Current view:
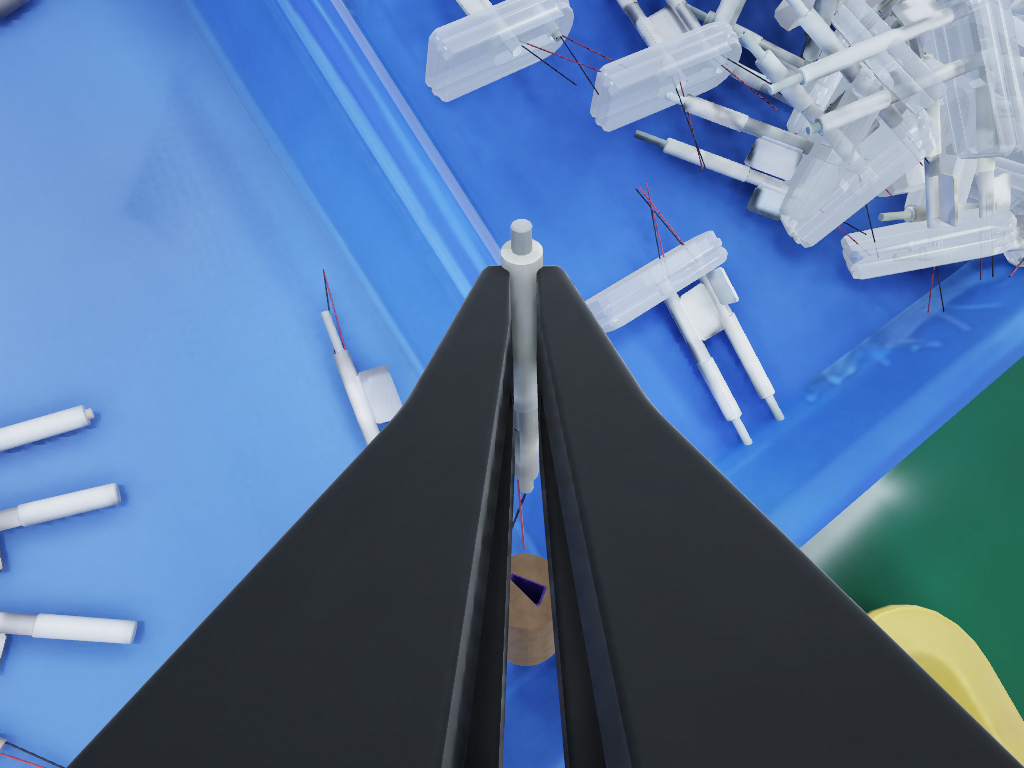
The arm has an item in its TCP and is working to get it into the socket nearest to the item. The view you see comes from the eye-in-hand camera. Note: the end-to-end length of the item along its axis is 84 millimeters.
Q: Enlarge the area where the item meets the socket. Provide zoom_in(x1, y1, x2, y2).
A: zoom_in(410, 470, 590, 650)
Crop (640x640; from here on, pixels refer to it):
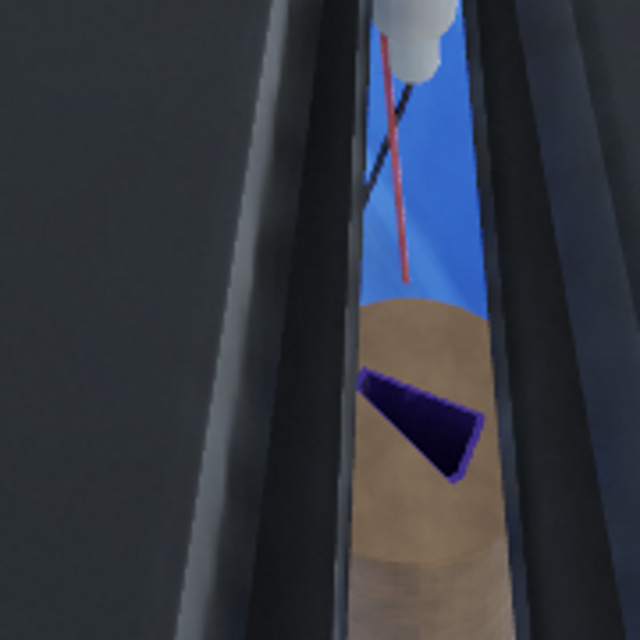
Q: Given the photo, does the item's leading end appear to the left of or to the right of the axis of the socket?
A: Left
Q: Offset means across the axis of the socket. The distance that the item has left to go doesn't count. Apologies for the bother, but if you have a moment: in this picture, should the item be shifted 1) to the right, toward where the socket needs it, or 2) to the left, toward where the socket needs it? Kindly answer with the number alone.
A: 1
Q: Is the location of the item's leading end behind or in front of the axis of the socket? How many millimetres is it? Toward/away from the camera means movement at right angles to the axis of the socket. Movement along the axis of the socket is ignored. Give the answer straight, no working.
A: Behind, 8 mm
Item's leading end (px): (374, 269)
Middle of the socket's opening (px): (408, 425)
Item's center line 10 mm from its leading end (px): (370, 186)
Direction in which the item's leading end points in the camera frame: [0.03, 0.64, 0.77]
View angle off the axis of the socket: 24.2 deg
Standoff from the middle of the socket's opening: 3 mm
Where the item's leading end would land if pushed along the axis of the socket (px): (375, 292)
